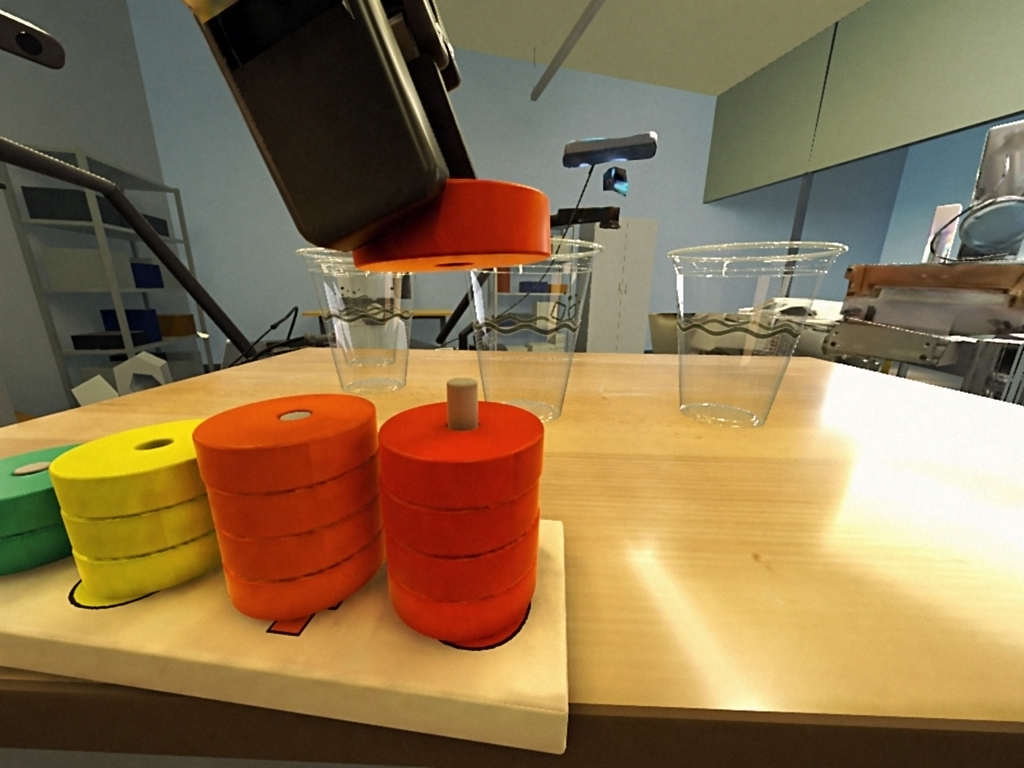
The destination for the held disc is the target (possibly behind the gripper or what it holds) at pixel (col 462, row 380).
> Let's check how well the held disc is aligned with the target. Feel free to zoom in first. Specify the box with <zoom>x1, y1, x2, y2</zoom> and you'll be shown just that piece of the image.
<zoom>270, 100, 600, 430</zoom>
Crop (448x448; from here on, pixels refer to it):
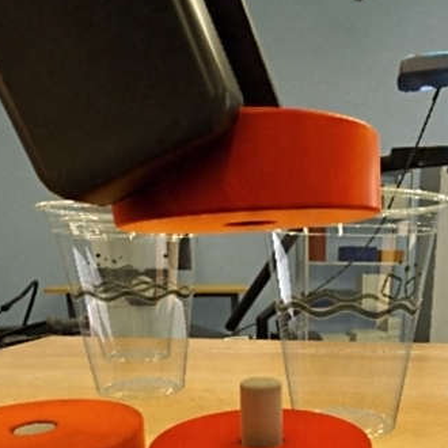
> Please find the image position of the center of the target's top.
(260, 380)
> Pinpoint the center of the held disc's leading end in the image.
(252, 223)
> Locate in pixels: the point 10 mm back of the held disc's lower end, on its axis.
(245, 148)
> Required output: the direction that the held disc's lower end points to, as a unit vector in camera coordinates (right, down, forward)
[0.06, 0.97, 0.25]
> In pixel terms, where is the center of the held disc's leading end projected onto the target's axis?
(257, 225)
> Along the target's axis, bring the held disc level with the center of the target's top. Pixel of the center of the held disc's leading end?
(256, 384)
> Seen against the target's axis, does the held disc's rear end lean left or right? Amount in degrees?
Left, 5 deg
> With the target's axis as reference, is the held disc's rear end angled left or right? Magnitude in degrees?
Left, 5 deg
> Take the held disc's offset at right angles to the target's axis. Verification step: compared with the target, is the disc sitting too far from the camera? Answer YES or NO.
NO
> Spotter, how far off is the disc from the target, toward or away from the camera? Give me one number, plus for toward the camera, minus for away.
+2.6 mm
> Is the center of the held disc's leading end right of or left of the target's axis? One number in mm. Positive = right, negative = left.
-0.7
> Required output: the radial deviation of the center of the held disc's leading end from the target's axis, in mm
2.7 mm
